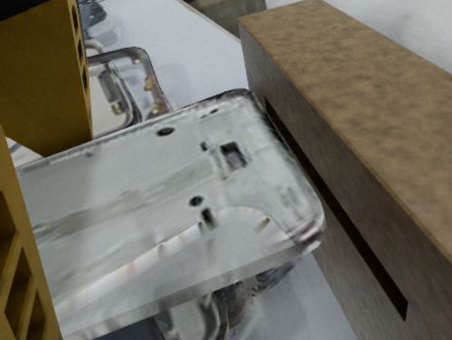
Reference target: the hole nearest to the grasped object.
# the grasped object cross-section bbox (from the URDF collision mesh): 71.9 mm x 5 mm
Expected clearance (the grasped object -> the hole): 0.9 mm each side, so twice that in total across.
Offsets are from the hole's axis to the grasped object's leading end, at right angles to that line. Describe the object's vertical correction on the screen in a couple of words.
Move it down

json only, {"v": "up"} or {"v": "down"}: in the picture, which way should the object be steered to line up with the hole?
{"v": "down"}

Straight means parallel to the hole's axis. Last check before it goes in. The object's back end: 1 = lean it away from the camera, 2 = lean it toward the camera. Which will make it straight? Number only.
2

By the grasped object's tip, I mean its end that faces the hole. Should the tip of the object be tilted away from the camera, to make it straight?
Yes

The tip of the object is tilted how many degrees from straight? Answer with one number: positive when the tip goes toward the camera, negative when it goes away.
+5°

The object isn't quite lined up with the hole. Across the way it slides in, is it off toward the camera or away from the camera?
away

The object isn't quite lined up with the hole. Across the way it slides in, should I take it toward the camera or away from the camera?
toward

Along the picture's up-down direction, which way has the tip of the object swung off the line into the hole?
Upward
